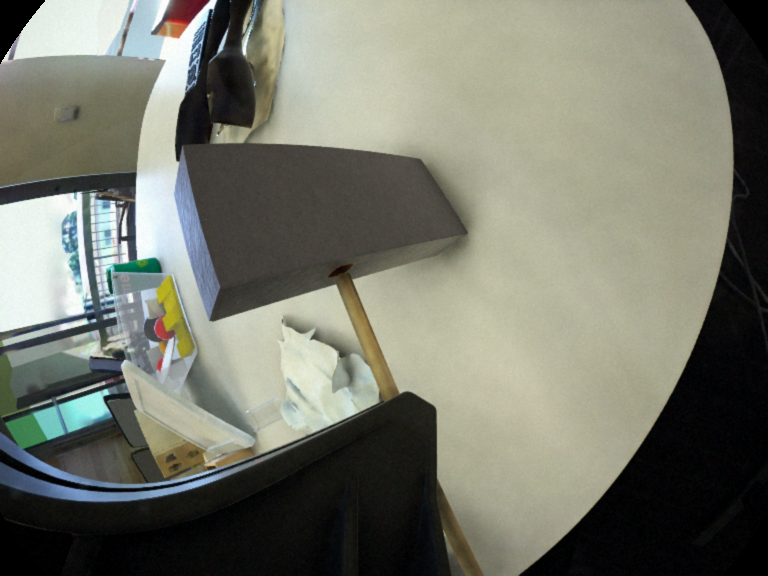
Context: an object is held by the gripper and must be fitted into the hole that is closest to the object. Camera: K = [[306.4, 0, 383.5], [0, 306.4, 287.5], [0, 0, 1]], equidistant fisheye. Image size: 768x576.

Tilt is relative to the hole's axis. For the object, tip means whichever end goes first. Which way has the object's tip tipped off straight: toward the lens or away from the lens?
Away from the lens, by 9°.

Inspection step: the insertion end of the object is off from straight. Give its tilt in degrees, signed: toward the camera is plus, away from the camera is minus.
-9°

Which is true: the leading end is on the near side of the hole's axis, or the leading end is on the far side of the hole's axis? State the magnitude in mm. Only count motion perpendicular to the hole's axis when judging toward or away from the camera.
far side, 4 mm

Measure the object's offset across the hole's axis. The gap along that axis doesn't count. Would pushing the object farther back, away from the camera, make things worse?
Yes

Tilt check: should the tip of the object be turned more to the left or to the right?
left

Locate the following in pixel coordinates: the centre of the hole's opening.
[340, 270]

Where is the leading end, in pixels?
[341, 276]

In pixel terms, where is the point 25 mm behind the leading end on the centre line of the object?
[372, 350]

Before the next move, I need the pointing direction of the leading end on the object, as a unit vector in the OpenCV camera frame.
[-0.39, -0.87, 0.31]

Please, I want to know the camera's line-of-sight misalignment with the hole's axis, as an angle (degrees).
75 deg

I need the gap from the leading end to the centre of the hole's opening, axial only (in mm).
1 mm

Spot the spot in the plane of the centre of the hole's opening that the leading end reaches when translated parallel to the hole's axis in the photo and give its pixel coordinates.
[340, 274]
